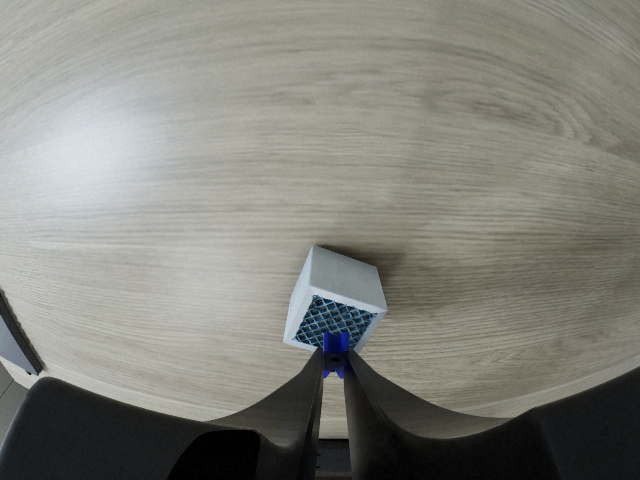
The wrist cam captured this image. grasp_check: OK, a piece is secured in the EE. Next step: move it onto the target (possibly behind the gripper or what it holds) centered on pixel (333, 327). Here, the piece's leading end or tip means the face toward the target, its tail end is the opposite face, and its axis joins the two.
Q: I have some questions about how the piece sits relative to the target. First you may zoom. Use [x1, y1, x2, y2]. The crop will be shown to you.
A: [220, 270, 420, 470]
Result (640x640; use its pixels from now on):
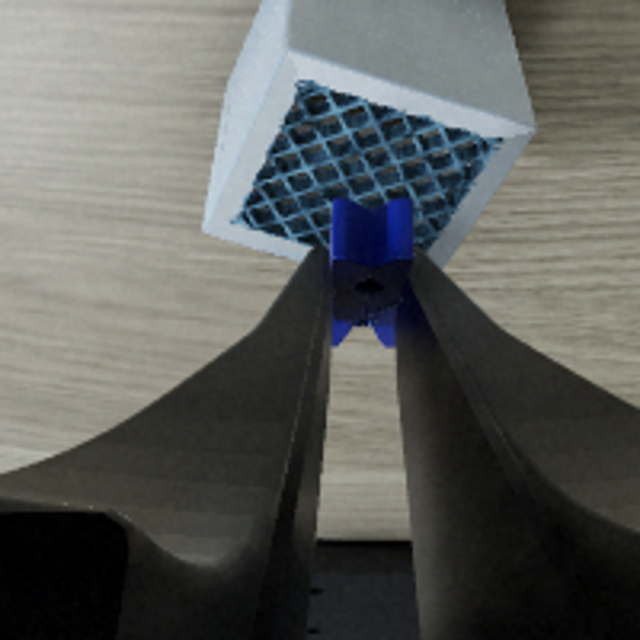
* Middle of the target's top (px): [362, 185]
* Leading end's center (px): [364, 255]
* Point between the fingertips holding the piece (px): [361, 267]
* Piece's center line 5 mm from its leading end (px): [363, 290]
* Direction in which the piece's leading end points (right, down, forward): [0.03, -0.77, 0.64]
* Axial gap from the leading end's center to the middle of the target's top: 14.7 mm
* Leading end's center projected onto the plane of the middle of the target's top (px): [362, 183]

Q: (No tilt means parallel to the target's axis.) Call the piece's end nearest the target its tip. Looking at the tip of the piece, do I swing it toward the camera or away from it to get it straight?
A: Away
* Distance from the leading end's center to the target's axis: 0.3 mm
